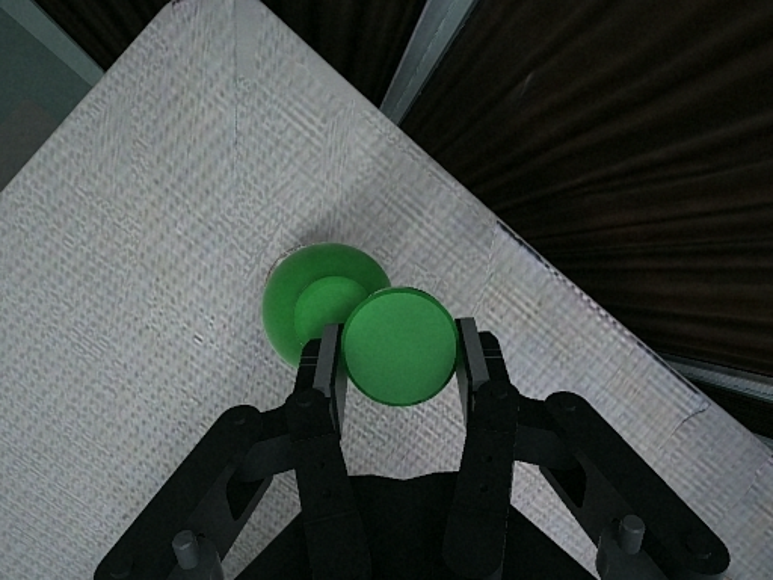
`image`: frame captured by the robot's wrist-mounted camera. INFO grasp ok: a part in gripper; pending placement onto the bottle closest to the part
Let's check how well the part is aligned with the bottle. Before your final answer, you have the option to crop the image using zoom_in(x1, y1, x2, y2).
zoom_in(290, 160, 590, 460)
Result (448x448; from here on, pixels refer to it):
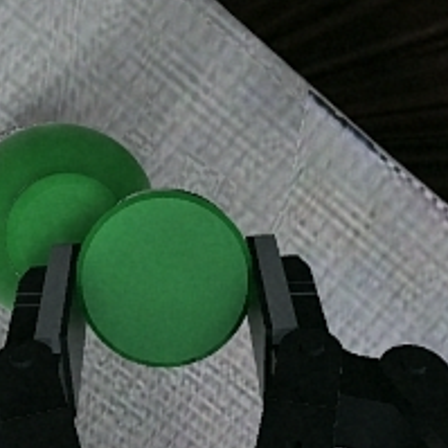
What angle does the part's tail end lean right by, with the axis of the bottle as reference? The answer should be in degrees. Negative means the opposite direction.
-9
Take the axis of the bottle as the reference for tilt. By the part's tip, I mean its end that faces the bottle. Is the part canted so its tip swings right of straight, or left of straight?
Right
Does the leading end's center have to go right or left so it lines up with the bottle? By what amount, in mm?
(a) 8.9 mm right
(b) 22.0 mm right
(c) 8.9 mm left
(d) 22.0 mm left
d
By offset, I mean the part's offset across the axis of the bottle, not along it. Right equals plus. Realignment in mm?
-22.0 mm
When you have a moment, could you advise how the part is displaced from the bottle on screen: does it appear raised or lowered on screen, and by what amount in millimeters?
Lowered, 6.6 mm
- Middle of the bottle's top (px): (68, 235)
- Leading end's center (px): (164, 270)
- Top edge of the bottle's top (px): (67, 172)
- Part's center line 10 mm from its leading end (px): (164, 275)
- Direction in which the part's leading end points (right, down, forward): [0.02, -0.05, 1.00]
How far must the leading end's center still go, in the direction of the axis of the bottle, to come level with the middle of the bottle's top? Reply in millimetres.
Hard to tell from nearly end-on: about 8 to 32 mm. A look from the side would help.
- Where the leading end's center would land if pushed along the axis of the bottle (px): (149, 259)
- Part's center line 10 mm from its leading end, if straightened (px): (171, 275)
